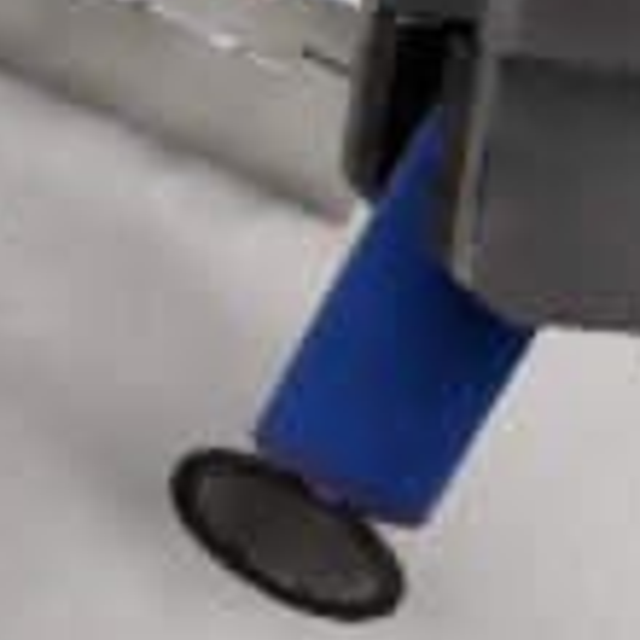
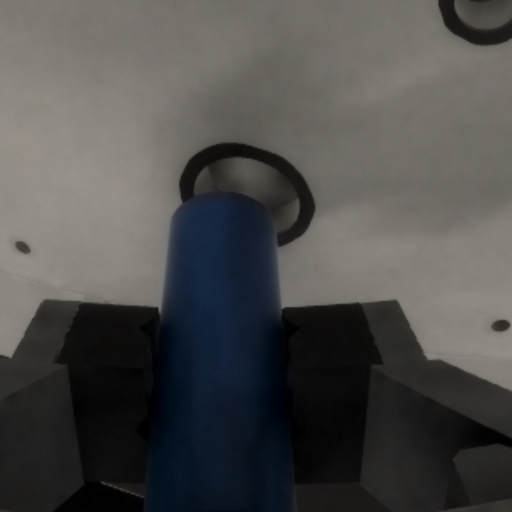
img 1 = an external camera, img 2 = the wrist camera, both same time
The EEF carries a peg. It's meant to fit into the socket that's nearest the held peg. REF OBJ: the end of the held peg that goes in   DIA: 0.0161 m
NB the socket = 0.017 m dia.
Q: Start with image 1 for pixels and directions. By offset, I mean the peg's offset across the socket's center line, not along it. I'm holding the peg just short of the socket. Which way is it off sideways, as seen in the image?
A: Right.
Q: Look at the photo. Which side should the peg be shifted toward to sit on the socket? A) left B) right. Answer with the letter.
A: A
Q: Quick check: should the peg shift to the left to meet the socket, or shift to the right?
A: It should shift to the left.
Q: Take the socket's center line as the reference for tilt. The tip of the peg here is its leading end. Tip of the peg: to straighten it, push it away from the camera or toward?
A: Away
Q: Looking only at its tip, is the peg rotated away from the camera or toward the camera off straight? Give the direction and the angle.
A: Toward the camera, 14°
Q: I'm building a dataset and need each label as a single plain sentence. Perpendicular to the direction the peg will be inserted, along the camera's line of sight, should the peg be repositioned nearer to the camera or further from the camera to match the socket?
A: It should be repositioned further from the camera.
